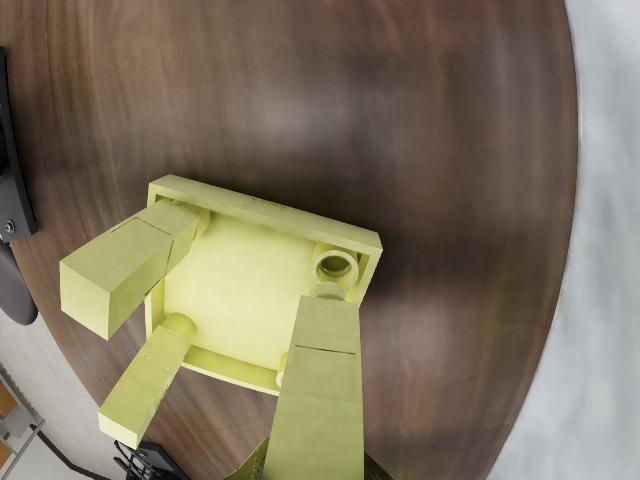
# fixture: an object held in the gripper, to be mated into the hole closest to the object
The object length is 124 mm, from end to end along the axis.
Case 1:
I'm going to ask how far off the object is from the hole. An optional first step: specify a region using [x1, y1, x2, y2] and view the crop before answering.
[260, 160, 470, 370]
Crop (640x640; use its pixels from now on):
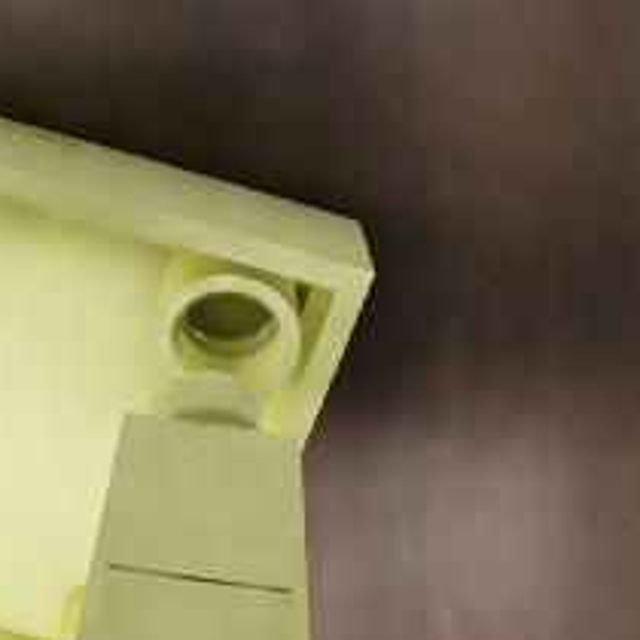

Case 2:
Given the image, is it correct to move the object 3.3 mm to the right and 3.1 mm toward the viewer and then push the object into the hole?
Not yet. Tilt the object's back end 2 degrees toward the viewer, pivoting on its leading end. Then make that move, and push it straight in.

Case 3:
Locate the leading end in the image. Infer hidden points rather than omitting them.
[207, 411]

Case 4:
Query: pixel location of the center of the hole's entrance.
[226, 342]

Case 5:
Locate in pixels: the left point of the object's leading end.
[155, 408]

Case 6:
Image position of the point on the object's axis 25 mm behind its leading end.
[200, 490]

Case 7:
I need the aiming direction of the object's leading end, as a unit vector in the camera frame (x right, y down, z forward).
[0.07, -0.41, 0.91]

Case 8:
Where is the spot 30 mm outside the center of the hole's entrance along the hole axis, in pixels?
[224, 417]

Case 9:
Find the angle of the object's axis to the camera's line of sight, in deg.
34 degrees

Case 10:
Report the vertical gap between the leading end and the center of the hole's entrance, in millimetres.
23.2 mm

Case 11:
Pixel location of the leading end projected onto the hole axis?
[225, 398]

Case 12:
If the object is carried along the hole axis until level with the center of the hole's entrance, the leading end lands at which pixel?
[211, 354]

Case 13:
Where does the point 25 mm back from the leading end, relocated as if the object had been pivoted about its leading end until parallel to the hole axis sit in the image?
[202, 486]
